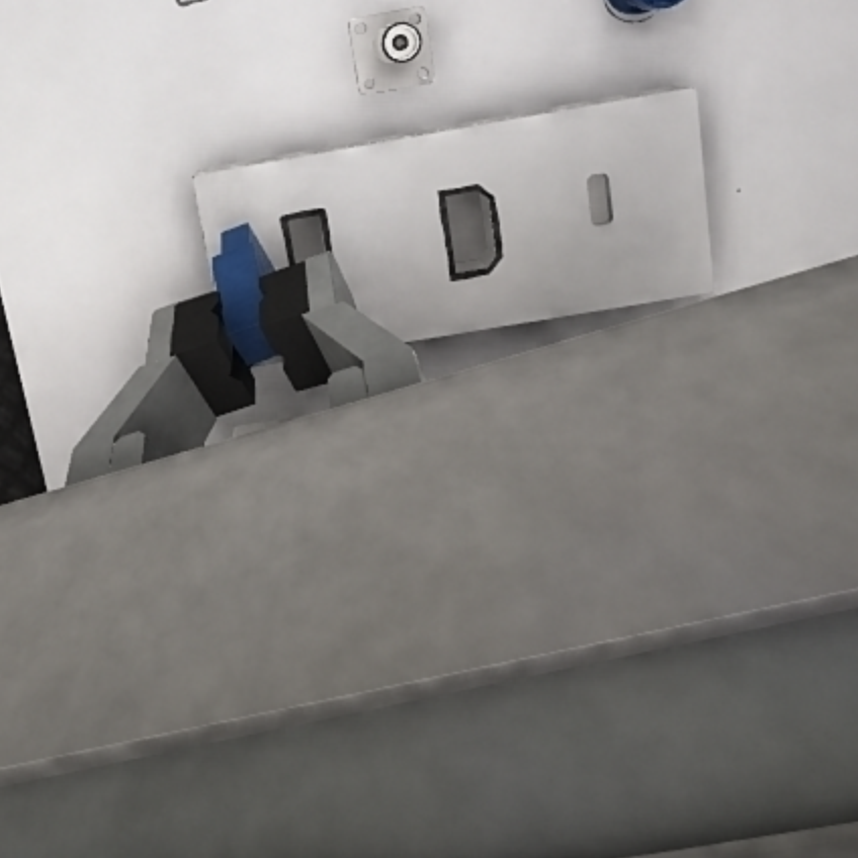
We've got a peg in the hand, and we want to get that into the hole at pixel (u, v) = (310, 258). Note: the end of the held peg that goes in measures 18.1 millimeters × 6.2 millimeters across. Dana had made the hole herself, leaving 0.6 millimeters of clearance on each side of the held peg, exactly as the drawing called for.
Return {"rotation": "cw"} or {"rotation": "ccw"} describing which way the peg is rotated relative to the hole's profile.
{"rotation": "ccw"}
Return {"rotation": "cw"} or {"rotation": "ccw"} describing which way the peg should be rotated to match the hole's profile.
{"rotation": "cw"}
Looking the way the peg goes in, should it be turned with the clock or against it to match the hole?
With it
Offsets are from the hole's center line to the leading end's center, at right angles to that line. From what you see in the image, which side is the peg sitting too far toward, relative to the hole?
The left
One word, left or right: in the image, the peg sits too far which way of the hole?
left
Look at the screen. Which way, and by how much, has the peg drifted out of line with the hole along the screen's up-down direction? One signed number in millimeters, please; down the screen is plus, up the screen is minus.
-3 mm
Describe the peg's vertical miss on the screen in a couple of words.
Too far up
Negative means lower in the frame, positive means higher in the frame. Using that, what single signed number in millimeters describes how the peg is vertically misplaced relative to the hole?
+3 mm
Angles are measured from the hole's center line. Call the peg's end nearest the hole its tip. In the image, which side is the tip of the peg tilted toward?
Left
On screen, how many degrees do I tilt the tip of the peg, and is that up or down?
27°, down
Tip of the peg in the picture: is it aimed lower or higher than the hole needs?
higher
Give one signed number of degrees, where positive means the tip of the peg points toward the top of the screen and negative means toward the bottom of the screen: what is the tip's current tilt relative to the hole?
27
